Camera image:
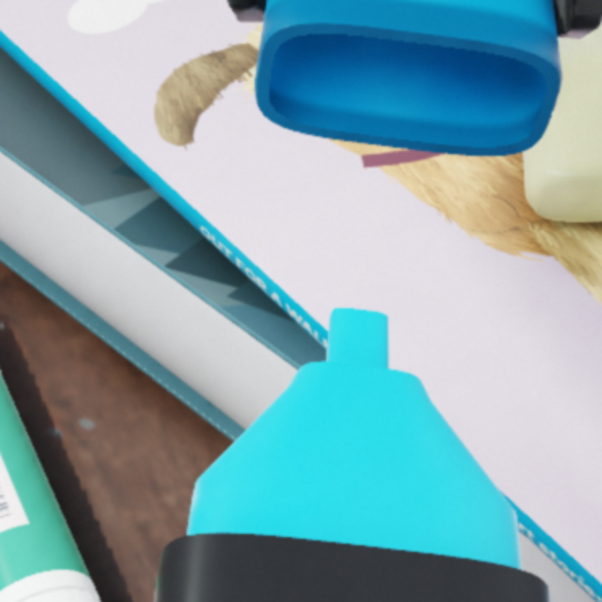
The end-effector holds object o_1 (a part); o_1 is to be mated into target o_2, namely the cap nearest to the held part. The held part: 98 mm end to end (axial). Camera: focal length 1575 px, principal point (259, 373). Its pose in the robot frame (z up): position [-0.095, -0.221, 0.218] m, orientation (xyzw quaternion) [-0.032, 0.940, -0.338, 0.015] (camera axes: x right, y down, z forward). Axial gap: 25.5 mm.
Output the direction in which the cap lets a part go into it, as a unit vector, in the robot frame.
[0.00, -1.00, 0.02]
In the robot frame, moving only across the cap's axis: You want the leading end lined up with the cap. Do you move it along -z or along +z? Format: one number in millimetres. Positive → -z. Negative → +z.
-0.6
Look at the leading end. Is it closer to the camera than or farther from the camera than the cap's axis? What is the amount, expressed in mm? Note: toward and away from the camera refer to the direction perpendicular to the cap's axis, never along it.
farther, 0.5 mm
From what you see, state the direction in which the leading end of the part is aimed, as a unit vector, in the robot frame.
[0.01, -1.00, 0.06]
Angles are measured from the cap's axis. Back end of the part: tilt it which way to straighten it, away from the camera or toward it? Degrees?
Toward the camera, 2°
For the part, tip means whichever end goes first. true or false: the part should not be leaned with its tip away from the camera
false
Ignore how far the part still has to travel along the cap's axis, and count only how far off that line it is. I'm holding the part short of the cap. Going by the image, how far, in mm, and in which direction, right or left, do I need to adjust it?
3.4 mm, right
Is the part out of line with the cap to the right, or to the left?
left
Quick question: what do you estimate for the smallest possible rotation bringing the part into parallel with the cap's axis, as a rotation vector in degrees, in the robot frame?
[2, 0, 0]
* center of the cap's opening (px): (406, 92)
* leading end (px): (358, 310)
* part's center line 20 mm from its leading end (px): (351, 526)
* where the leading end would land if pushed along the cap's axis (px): (367, 95)
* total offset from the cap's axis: 3.5 mm
